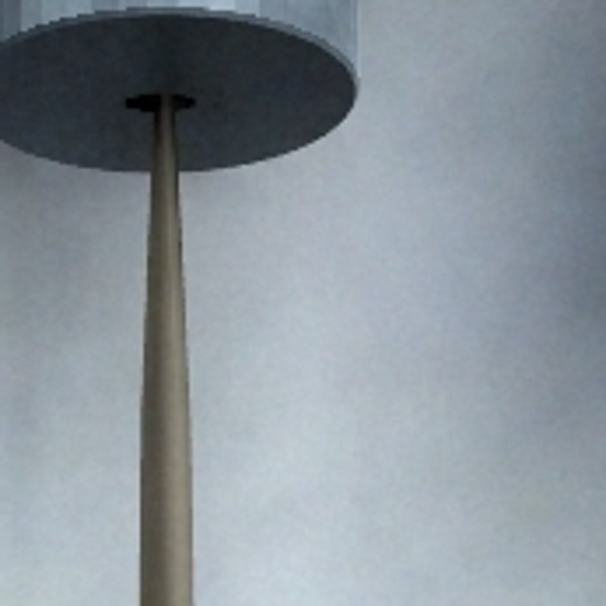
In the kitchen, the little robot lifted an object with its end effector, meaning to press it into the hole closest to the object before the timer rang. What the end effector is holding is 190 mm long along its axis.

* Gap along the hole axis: 0.6 mm
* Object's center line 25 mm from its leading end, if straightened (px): (161, 323)
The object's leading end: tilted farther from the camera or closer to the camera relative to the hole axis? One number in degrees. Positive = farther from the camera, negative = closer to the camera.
-5
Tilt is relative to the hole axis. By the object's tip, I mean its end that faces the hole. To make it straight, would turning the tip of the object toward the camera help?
No
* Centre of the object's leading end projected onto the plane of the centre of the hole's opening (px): (164, 92)
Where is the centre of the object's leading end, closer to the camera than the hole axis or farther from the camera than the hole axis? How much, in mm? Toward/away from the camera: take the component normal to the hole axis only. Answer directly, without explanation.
2.9 mm closer
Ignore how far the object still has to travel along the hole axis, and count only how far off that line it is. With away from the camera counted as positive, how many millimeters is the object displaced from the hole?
-2.9 mm
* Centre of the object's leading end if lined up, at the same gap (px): (160, 108)
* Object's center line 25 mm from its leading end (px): (165, 328)
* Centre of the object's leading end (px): (164, 97)
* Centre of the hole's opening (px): (160, 102)
